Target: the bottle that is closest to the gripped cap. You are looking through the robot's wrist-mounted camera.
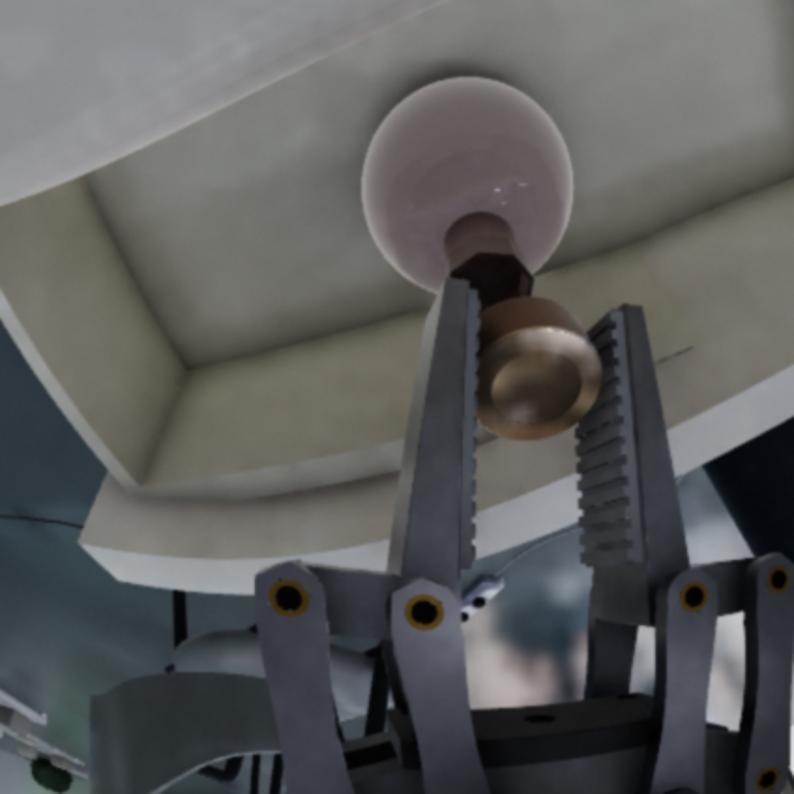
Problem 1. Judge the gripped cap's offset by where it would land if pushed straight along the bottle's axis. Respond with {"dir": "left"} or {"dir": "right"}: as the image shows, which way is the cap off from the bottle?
{"dir": "right"}
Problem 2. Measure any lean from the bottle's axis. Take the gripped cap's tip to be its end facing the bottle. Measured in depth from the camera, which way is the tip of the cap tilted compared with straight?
Away from the camera
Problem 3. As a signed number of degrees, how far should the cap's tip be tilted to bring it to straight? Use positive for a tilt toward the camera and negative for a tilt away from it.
+4.8°
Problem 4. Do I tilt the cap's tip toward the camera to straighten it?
Yes.
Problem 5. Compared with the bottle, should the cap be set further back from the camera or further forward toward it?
Further forward
